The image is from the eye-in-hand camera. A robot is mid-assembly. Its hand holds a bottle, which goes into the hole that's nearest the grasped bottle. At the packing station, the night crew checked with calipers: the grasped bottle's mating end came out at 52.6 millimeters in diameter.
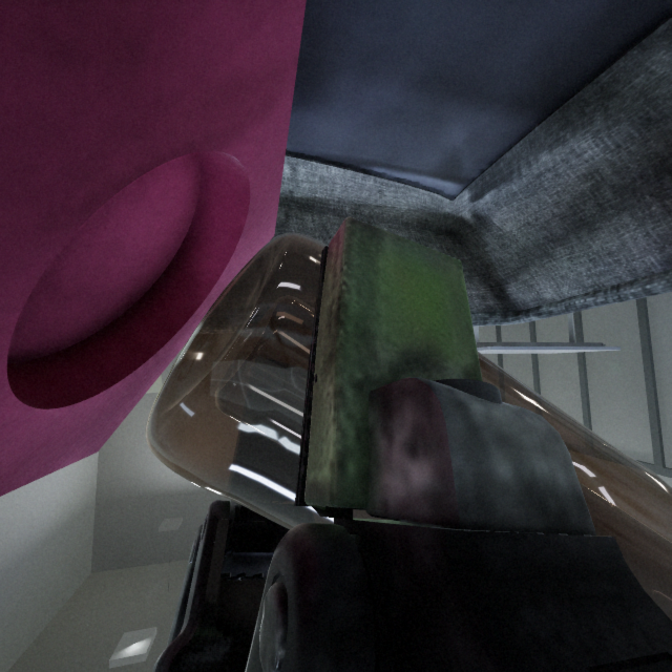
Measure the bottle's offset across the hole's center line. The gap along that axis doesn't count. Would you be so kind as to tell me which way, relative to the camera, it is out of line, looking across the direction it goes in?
Away from the camera

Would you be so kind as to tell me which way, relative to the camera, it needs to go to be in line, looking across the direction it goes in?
Toward the camera

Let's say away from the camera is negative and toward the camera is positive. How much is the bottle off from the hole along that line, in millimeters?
-2.8 mm

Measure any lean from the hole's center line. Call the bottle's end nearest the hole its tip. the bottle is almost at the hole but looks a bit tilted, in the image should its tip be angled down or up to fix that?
its tip should be angled up.

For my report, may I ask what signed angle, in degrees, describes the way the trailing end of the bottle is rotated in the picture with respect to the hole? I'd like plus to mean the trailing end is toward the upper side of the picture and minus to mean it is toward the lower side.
+3°

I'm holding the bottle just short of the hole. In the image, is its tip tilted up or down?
Down
